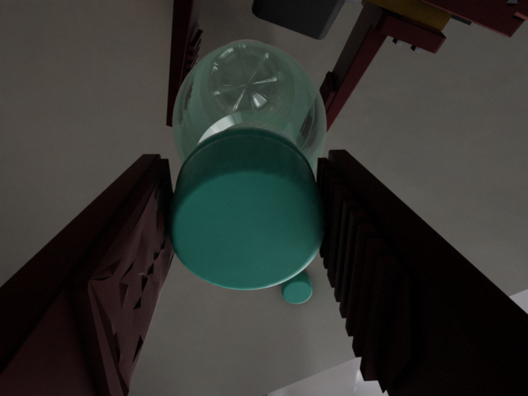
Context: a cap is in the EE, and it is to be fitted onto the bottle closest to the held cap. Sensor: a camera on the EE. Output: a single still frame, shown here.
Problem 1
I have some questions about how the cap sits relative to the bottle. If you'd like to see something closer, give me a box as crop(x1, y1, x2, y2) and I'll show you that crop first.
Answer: crop(150, 100, 370, 320)
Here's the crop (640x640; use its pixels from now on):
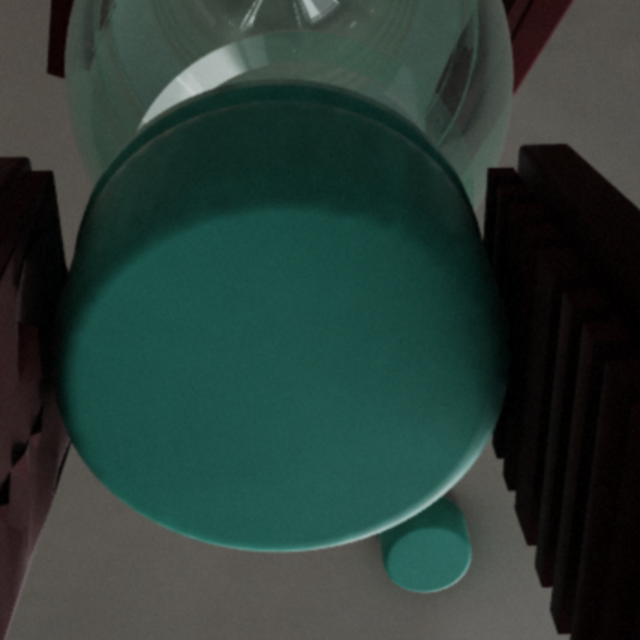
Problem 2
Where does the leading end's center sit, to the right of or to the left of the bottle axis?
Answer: Left
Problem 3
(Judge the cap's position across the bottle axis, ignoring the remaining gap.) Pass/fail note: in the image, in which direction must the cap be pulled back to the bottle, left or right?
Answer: Right
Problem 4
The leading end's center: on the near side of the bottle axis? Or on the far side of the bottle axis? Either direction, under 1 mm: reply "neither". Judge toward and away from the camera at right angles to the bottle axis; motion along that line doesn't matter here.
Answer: neither
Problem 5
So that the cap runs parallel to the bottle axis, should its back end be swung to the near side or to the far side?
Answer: Near side
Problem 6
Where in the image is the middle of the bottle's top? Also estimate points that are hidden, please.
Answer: (299, 212)
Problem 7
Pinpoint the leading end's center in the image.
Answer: (281, 270)
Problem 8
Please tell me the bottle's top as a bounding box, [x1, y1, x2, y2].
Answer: [120, 32, 474, 365]
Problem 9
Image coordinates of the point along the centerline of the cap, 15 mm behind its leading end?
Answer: (283, 376)
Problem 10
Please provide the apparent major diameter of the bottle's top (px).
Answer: 354 px
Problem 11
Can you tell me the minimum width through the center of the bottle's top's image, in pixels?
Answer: 329 px
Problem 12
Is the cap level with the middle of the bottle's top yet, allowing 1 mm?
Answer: No
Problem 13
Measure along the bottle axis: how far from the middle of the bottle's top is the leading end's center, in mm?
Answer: 12 mm
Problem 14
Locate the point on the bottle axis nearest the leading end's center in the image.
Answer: (303, 266)
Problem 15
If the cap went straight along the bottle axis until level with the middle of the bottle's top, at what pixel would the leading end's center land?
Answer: (280, 215)
